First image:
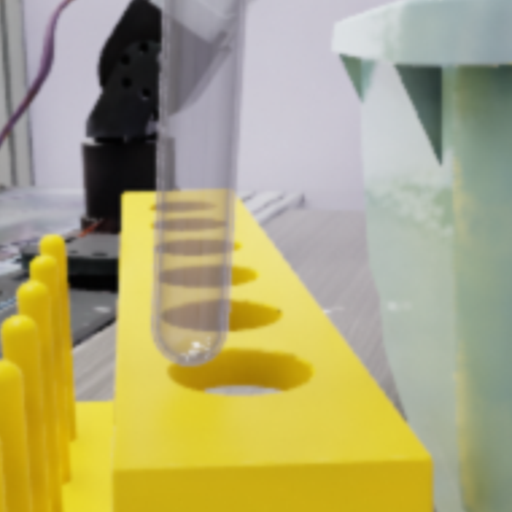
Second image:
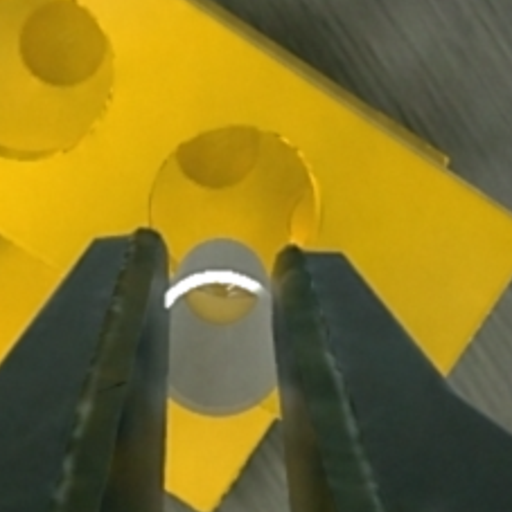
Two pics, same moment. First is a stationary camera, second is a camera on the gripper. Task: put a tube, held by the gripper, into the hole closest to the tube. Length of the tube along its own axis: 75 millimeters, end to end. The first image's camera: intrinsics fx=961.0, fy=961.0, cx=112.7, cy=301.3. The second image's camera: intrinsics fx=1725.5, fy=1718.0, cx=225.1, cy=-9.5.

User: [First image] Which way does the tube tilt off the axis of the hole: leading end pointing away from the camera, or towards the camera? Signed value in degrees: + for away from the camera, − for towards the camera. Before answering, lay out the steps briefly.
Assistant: If it were straight, the tube would be seen about 71° from end-on
It's seen about 77° from end-on
Its back end leans 77 - 71 = 6° away from the camera, so its leading end points towards the camera
So: -6
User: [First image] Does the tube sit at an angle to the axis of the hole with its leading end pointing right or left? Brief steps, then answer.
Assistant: Leading end at (187, 365)
50 mm back along its center line: (204, 19)
If it were straight, that would be at (178, 17)
The difference has a component of 25.0 px right
At about 7.23 px/mm, that's 25.0 / 7.23 = 3.5 mm
Its back end leans asin(3.5 / 50) = 4° that way, so its leading end points left
So: Left
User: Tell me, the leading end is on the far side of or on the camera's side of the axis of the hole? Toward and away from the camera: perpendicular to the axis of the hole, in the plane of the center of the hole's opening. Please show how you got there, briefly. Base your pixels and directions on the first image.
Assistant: Leading end at (187, 365), hole at (240, 369)
Gap along the axis ≈ 2.2 mm
Pushed straight in, it lands at (187, 378)
Its miss has a component of 8.4 px towards the camera
Scale that way ≈ 2.17 px/mm
Offset = 8.4 / 2.17 = 3.9 mm
So: Camera's side
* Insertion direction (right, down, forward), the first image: [0.04, 0.97, 0.25]
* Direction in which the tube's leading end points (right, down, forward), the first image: [-0.04, 0.99, 0.16]
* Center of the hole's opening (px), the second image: (236, 211)
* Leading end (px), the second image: (221, 281)
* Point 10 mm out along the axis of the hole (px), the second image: (239, 223)
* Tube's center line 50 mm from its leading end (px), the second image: (219, 317)
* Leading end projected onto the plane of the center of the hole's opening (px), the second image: (221, 278)
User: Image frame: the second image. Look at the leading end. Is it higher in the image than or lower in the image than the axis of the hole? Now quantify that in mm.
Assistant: Lower, 8.6 mm
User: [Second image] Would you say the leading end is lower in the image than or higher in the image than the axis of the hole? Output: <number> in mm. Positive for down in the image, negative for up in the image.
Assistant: 8.6
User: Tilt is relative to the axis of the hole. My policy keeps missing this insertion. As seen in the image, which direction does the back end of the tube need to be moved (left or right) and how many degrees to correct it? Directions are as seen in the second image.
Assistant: Right, 2 degrees
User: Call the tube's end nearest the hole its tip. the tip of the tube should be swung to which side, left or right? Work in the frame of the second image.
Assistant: left
